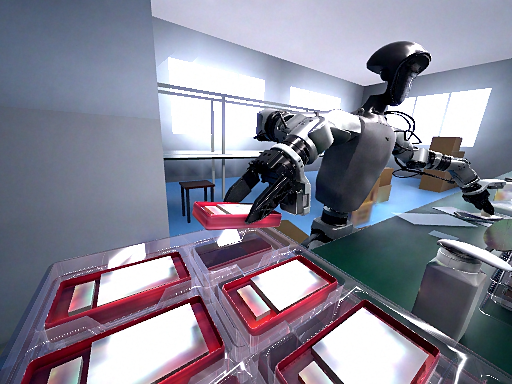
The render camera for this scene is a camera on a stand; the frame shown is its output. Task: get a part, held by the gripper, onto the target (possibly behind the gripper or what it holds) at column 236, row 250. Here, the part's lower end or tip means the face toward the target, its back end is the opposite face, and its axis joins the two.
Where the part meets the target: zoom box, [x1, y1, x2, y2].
[150, 140, 290, 280]
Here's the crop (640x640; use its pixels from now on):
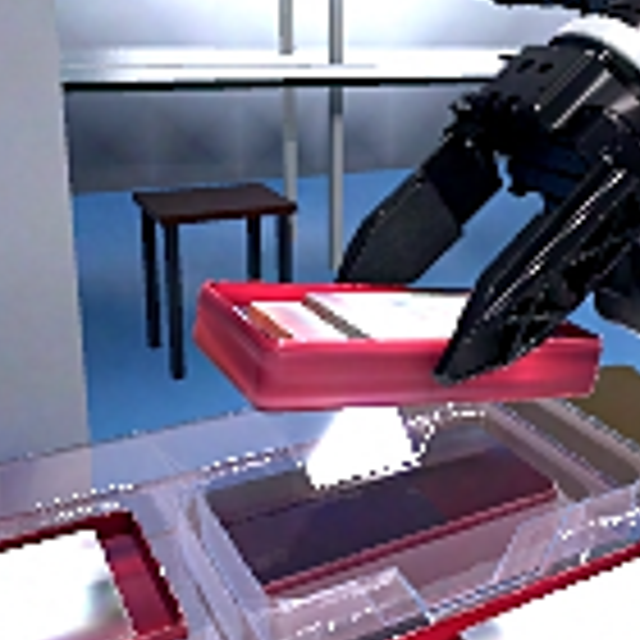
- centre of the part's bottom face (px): (399, 370)
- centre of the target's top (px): (394, 507)
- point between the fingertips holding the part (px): (382, 342)
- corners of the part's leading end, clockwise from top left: (189, 342), (494, 340), (596, 397), (257, 416)
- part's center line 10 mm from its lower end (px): (405, 340)
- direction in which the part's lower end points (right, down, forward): [-0.17, 0.97, 0.15]
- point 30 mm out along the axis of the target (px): (396, 423)
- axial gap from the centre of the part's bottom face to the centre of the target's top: 4.87 cm
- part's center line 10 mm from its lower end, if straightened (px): (400, 340)
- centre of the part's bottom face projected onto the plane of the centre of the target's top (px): (397, 510)

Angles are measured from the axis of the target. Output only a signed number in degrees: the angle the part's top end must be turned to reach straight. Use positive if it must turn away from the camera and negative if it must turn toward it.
-6

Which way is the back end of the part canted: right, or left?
It's canted right.

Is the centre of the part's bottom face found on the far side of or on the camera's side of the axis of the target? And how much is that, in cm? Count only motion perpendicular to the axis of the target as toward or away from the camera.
Hard to tell from this view: somewhere between 0.40 cm to the camera's side and 0.70 cm to the far side. I'd look again from closer, or from another side.
